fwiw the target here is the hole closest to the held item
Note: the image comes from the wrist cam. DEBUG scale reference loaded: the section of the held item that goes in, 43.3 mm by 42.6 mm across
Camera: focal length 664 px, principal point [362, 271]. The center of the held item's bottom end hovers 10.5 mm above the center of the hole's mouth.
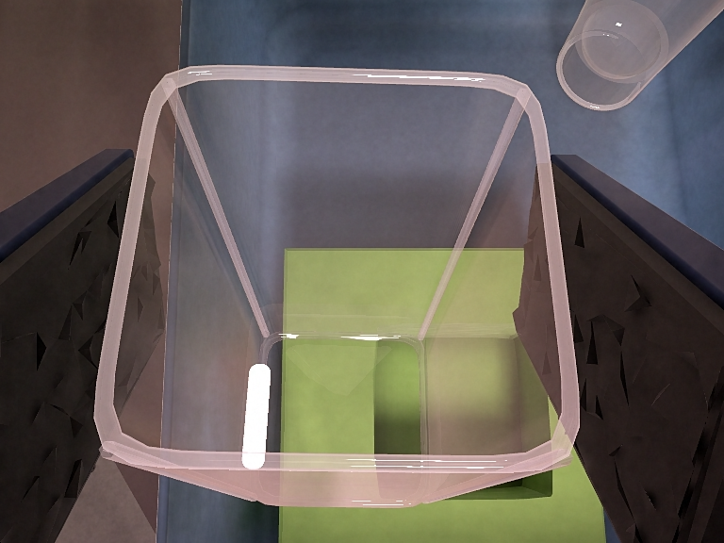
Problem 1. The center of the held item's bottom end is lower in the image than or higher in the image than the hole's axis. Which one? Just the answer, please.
Lower
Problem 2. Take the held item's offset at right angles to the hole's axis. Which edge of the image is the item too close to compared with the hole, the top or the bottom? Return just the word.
bottom
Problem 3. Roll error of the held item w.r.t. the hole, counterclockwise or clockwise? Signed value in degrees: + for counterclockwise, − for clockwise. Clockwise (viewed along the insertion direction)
-1
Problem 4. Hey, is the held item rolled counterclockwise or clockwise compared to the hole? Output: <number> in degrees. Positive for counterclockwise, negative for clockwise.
-1
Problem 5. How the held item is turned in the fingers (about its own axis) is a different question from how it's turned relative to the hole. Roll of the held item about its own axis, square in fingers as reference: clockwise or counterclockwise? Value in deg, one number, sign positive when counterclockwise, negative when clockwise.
-1
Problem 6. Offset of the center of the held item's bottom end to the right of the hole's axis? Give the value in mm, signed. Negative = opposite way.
-30.3
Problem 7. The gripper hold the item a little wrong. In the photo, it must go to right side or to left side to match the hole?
Right side
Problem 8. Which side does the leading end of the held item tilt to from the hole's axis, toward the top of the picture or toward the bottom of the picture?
Down
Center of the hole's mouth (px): [461, 408]
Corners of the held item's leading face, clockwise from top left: [261, 331], [425, 335], [431, 509], [247, 506]
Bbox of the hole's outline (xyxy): [372, 322, 554, 500]
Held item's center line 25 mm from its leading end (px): [342, 389]
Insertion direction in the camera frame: [-0.02, 0.23, 0.97]
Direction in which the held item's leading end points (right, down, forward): [-0.03, 0.41, 0.91]
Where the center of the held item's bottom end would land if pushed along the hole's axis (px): [342, 416]
